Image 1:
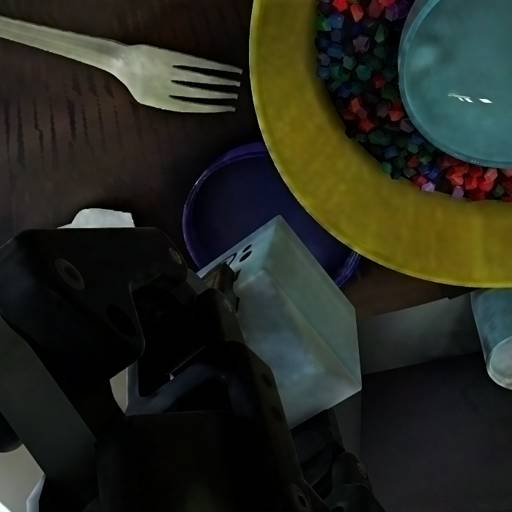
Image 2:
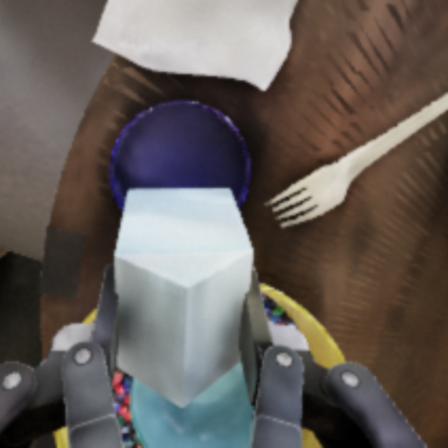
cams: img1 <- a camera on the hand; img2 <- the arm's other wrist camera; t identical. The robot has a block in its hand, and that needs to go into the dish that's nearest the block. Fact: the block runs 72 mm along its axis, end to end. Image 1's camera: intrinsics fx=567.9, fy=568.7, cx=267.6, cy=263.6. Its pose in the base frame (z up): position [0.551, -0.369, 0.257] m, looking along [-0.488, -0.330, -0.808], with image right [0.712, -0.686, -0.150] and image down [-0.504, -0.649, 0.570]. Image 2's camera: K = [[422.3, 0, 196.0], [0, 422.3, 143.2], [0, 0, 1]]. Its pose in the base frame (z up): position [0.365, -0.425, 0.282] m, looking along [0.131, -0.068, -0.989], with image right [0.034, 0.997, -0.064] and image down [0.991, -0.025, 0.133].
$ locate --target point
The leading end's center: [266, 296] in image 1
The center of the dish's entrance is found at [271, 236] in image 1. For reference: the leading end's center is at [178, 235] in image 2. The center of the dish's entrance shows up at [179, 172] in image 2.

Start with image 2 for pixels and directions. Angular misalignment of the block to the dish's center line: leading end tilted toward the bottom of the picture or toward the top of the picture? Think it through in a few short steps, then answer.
Leading end at [178, 235]
50 mm back along its center line: [185, 306]
If it were straight, that would be at [163, 282]
The difference has a component of 25.3 px toward the bottom of the picture
At about 2.55 px/mm, that's 25.3 / 2.55 = 9.9 mm
Its back end leans asin(9.9 / 50) = 11° that way, so its leading end points toward the top of the picture
Answer: up

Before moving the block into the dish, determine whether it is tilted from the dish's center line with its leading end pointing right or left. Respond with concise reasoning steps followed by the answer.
Leading end at [178, 235]
50 mm back along its center line: [185, 306]
If it were straight, that would be at [163, 282]
The difference has a component of 21.3 px right
At about 2.69 px/mm, that's 21.3 / 2.69 = 7.9 mm
Its back end leans asin(7.9 / 50) = 9° that way, so its leading end points left
Answer: left

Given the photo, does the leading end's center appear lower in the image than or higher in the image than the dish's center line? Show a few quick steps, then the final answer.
Leading end at [178, 235], dish at [179, 172]
Gap along the axis ≈ 68.7 mm
Pushed straight in, it lands at [189, 198]
Its miss has a component of 25.6 px toward the bottom of the picture
Scale that way ≈ 1.52 px/mm
Offset = 25.6 / 1.52 = 16.8 mm
Answer: lower
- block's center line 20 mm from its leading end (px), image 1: [260, 319]
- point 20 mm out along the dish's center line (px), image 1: [265, 258]
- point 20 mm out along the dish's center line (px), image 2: [175, 179]
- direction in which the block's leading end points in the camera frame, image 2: [-0.10, -0.33, 0.94]
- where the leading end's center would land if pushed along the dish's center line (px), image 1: [287, 209]
